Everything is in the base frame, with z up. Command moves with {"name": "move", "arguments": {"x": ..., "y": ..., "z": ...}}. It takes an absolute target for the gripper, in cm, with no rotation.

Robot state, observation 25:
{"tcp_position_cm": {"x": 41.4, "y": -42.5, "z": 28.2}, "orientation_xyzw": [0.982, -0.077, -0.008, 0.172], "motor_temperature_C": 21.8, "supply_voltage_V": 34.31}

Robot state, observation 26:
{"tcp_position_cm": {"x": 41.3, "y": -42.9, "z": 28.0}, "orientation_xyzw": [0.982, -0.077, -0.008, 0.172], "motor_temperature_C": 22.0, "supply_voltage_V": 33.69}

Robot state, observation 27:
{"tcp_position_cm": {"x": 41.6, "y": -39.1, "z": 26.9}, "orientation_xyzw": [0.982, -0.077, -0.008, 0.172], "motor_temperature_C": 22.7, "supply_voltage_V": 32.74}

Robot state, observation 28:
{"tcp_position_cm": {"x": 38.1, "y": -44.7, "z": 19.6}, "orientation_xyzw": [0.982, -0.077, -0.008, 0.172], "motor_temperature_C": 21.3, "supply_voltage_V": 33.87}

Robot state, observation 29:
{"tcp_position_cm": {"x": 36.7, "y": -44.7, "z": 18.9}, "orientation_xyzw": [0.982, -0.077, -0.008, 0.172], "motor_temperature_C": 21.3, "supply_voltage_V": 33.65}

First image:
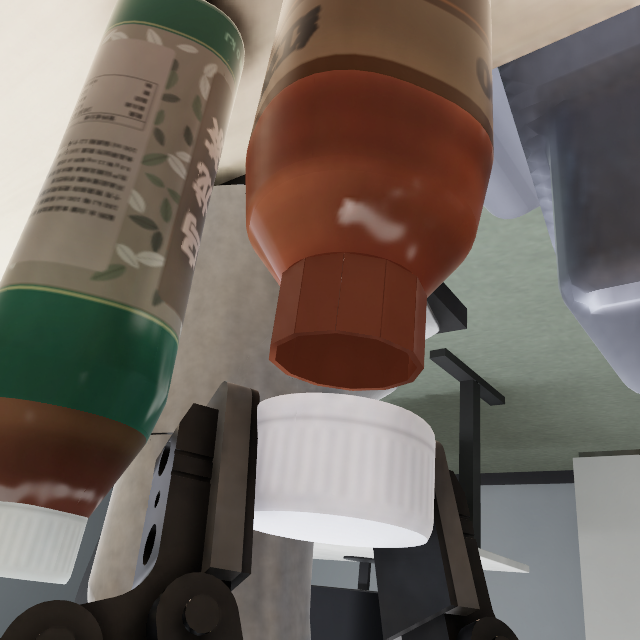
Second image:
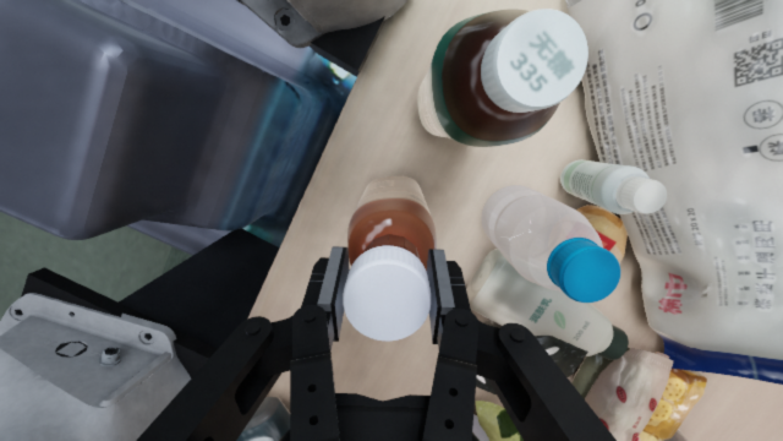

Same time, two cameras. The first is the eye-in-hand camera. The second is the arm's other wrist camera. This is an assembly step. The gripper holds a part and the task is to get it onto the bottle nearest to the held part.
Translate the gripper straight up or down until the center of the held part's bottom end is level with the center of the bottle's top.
{"name": "move", "arguments": {"x": 36.7, "y": -44.7, "z": 17.6}}

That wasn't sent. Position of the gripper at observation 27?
{"x": 41.6, "y": -39.1, "z": 26.9}
